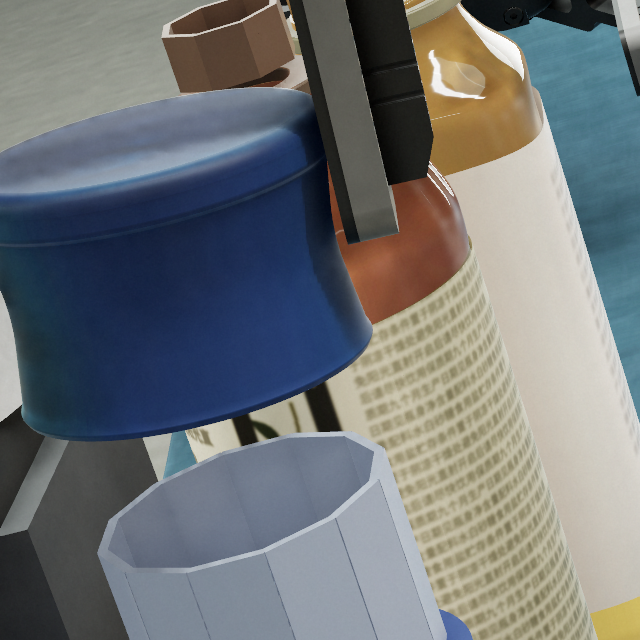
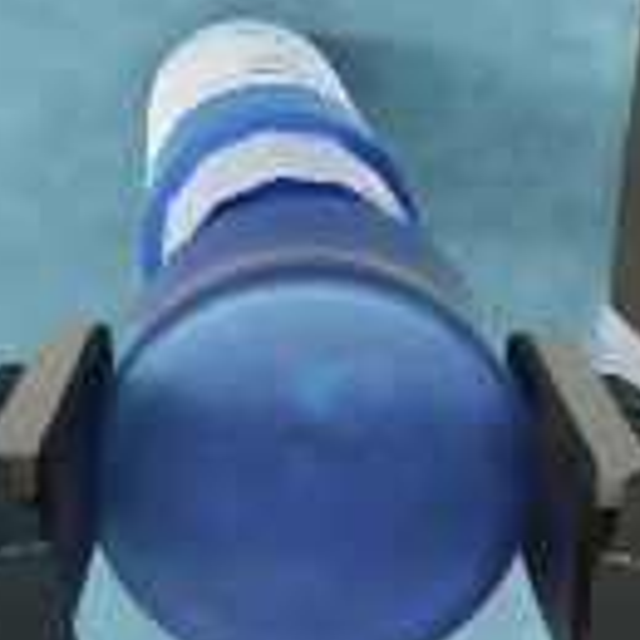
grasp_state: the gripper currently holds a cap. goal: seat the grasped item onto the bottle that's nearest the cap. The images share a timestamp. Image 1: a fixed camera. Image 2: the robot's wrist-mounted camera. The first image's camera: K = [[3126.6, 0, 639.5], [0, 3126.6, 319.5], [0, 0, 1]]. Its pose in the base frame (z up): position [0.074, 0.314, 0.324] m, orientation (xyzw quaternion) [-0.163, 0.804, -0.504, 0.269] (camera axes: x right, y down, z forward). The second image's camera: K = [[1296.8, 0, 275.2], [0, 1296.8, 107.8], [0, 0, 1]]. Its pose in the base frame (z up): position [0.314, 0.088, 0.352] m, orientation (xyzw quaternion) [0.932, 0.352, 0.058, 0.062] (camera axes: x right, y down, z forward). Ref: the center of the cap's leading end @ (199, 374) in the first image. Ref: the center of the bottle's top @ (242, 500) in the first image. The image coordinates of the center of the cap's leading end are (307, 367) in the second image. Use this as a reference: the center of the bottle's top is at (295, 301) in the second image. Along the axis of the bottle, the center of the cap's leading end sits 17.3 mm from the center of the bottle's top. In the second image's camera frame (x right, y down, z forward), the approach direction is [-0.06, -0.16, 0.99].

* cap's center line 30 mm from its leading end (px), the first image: (142, 156)
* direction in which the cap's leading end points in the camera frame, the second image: [0.01, -0.21, 0.98]
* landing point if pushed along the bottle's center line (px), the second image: (296, 324)

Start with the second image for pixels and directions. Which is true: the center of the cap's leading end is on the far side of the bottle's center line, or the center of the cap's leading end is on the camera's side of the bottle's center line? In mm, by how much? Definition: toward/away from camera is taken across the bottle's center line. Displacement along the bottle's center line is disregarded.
far side, 3.3 mm

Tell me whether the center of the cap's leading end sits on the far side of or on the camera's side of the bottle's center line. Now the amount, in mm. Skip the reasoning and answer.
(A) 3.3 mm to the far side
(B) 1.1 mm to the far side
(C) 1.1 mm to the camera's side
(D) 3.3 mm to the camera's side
A
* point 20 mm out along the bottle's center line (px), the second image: (308, 348)
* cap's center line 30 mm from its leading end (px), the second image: (309, 479)
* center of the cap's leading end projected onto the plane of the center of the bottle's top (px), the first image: (240, 490)

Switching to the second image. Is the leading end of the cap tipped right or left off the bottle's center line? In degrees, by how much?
right, 5 deg

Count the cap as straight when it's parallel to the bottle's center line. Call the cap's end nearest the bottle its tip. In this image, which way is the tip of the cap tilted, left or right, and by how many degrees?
Right, 5 degrees

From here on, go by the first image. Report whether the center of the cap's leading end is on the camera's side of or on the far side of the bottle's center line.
far side

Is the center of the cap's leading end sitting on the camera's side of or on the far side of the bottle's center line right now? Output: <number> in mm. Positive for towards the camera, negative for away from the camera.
-3.4
